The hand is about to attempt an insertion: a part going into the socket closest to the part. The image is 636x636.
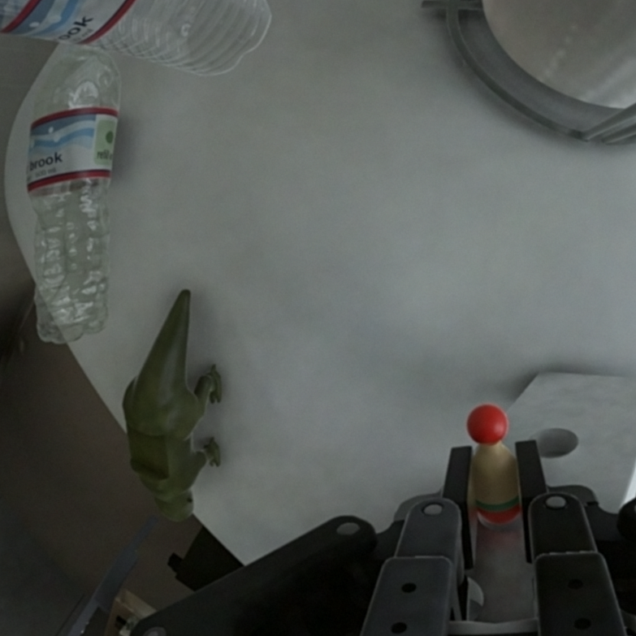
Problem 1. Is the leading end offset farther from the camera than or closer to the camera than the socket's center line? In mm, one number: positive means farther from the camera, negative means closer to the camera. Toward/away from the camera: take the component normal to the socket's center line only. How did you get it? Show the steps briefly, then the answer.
Leading end at [501, 512], socket at [509, 509]
Gap along the axis ≈ 0.8 mm
Pushed straight in, it lands at [501, 513]
Its miss has a component of 3.3 px closer to the camera
Scale that way ≈ 2.03 px/mm
Offset = 3.3 / 2.03 = 1.6 mm
Final answer: -1.6
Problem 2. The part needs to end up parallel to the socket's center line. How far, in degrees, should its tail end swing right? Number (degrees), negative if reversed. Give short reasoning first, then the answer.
Leading end at [501, 512]
30 mm back along its center line: [488, 436]
If it were straight, that would be at [487, 435]
The difference has a component of 0.9 px right
At about 3.51 px/mm, that's 0.9 / 3.51 = 0.3 mm
Its tail end leans asin(0.3 / 30) = 1° that way, so its leading end points left
Final answer: -1
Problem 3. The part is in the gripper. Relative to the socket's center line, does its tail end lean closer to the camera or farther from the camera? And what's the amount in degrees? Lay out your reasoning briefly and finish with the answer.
If it were straight, the part would be seen about 48° from end-on
It's seen about 46° from end-on
Its tail end leans 48 - 46 = 2° closer to the camera, so its leading end points farther from the camera
Final answer: Closer, 2 degrees
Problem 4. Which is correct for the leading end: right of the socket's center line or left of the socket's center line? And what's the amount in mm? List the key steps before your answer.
Leading end at [501, 512], socket at [509, 509]
Gap along the axis ≈ 0.8 mm
Pushed straight in, it lands at [501, 513]
Its miss has a component of 8.8 px left
Scale that way ≈ 3.07 px/mm
Offset = 8.8 / 3.07 = 2.9 mm
Final answer: Left, 2.9 mm
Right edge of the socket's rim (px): [540, 503]
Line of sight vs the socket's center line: 48 degrees
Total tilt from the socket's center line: 1 degree
